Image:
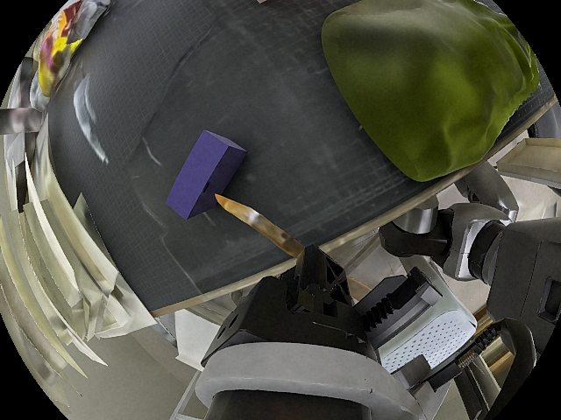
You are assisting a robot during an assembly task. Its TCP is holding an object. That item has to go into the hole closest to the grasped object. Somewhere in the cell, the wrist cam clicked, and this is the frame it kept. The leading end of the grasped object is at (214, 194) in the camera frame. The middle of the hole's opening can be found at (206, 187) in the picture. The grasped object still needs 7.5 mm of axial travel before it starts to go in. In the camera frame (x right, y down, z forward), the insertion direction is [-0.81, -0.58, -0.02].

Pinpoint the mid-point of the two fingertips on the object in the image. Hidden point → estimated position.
(309, 257)

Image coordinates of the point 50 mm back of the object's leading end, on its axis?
(270, 234)

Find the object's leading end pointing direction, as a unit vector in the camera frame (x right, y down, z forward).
[-0.81, -0.58, -0.04]

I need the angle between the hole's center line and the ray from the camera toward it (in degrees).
71°

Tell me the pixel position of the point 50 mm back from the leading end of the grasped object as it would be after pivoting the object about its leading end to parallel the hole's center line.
(270, 235)

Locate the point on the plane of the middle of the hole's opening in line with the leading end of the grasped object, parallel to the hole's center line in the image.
(206, 188)

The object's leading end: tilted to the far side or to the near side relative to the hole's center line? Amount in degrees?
near side, 1°

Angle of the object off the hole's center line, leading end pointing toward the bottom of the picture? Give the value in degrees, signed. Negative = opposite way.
0

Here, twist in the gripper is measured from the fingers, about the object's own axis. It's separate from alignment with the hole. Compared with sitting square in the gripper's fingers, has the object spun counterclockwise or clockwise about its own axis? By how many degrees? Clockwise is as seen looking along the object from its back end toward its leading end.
Unclear from this view: somewhere between 43° clockwise and 0°. A closer look or another angle would help.

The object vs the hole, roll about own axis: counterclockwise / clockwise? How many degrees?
Can't tell exactly from this view: somewhere between 32° clockwise and 12° counterclockwise. A closer look or another angle would help.
